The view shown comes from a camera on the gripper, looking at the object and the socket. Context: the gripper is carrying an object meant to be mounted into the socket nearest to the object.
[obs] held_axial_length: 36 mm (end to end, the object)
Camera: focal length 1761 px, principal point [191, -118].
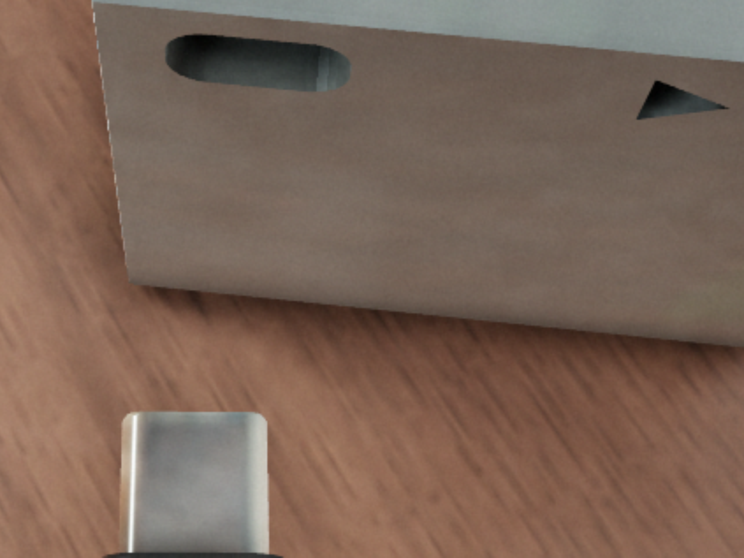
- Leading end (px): [194, 416]
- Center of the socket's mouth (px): [257, 63]
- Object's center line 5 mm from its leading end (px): [194, 506]
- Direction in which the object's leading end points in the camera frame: [0.01, -0.85, 0.53]
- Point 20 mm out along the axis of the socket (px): [226, 372]
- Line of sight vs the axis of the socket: 64 deg
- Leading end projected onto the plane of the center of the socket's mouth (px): [233, 61]
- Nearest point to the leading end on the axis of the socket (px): [221, 419]
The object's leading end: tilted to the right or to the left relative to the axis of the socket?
Left
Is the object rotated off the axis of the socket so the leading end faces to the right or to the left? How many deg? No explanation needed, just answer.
6 deg left
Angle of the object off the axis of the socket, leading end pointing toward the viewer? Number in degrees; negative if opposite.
-1
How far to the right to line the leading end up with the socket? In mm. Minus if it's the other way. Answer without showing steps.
1.6
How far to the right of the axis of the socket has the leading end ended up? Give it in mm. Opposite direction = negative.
-1.6
